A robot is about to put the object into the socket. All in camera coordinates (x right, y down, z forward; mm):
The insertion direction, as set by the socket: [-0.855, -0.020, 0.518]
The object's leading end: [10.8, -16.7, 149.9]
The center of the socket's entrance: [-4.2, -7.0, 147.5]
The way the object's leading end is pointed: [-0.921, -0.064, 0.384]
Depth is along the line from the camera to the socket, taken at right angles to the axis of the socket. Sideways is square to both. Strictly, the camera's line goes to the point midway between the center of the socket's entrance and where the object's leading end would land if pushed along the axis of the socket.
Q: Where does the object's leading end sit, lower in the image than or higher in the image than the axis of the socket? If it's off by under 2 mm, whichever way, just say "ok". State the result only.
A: higher
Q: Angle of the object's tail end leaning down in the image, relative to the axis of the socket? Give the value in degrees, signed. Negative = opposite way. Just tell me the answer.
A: 3
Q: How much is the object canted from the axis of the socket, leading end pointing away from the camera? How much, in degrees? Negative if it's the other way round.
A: -8
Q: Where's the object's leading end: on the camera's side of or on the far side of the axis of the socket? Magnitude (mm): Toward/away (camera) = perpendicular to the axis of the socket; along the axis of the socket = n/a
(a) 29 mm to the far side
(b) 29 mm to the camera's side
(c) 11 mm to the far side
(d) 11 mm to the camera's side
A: c
